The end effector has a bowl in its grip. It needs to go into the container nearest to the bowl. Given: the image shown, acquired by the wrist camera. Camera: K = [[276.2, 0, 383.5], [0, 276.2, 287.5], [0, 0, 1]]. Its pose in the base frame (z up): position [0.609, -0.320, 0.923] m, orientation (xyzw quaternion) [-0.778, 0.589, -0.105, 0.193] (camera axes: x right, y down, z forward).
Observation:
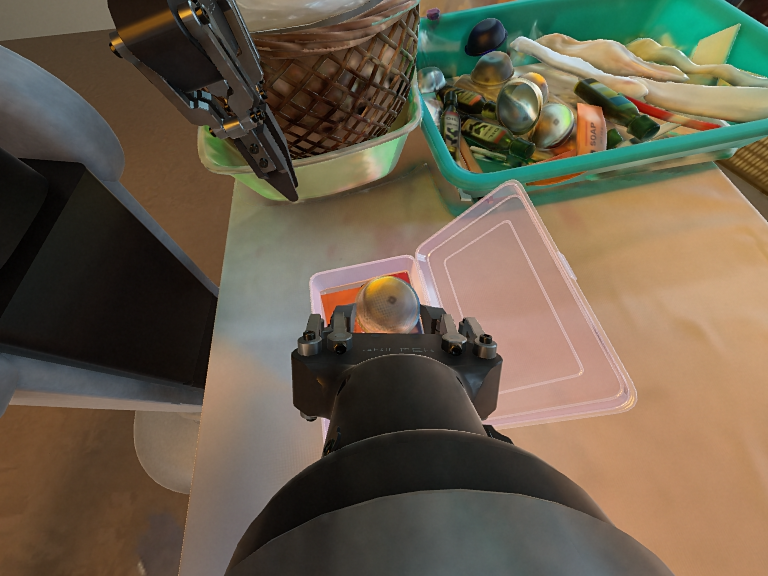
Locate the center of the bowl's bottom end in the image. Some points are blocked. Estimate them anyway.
[387, 306]
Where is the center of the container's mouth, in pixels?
[375, 340]
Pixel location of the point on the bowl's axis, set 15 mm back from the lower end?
[388, 301]
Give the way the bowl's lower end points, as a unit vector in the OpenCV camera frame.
[-0.04, 0.34, 0.94]
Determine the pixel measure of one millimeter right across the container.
1.1
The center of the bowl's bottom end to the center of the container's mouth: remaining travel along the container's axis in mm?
Unclear from this far: about 2 to 28 mm. A closer look would settle it.
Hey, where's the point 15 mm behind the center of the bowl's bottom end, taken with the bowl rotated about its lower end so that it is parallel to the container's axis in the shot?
[386, 300]
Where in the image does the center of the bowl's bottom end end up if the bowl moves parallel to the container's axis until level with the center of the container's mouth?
[388, 312]
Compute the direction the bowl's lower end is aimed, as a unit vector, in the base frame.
[0.05, 0.13, -0.99]
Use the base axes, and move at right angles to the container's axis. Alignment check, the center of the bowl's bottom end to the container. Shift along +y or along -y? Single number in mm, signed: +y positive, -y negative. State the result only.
3.0
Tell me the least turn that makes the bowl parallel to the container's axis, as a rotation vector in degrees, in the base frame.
[-7, 3, 0]
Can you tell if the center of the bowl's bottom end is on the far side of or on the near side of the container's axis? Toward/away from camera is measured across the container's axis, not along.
Far side
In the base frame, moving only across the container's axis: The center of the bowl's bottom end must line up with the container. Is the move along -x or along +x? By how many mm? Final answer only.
27.8 mm -x
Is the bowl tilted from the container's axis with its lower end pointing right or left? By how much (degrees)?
5 degrees left
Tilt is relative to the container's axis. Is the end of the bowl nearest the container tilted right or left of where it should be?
left
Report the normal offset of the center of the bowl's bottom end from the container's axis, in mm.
28.0
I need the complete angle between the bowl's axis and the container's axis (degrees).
8
